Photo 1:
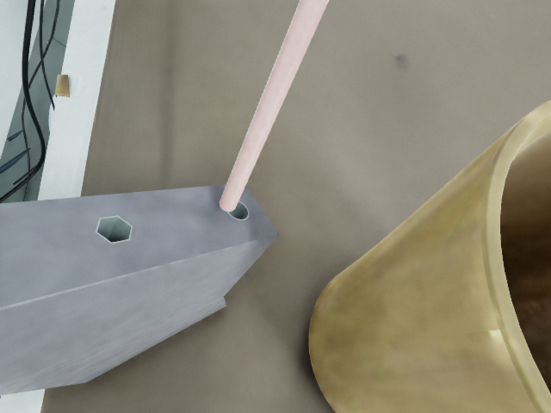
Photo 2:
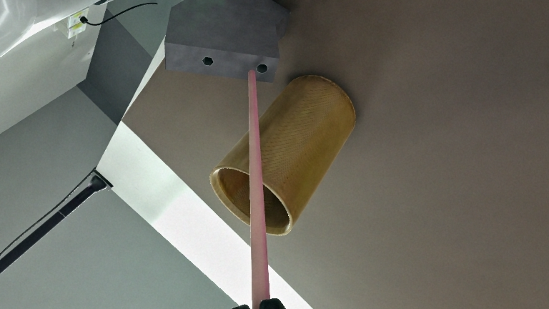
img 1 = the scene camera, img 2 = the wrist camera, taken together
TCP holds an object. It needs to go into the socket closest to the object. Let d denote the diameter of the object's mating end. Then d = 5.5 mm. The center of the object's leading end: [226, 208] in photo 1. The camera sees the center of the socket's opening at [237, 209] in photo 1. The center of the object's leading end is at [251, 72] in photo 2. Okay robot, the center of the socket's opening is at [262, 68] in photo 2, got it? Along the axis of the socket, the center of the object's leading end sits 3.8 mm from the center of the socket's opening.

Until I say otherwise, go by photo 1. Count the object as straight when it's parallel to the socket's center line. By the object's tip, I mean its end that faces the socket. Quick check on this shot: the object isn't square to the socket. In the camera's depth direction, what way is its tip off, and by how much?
Toward the camera, 3.4°
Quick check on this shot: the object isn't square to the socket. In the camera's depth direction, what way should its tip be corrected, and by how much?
Away from the camera, 3.4°
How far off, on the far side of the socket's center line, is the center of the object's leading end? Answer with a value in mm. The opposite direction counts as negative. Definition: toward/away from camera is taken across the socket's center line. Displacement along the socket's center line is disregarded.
-7.5
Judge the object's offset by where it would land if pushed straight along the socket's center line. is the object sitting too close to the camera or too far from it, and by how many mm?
too close to the camera, 7.5 mm
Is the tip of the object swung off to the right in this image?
Yes.
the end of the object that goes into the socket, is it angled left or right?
right
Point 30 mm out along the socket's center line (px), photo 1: [286, 143]
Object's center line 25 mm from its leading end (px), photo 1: [255, 138]
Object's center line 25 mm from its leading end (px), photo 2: [252, 89]
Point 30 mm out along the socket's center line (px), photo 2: [264, 96]
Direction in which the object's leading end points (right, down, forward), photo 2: [-0.07, -0.68, 0.73]
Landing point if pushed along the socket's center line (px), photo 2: [251, 68]
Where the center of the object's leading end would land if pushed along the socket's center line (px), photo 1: [220, 216]
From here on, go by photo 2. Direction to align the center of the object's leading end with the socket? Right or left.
Right
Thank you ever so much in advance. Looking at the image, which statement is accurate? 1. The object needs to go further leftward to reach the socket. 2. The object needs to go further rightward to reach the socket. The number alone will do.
2
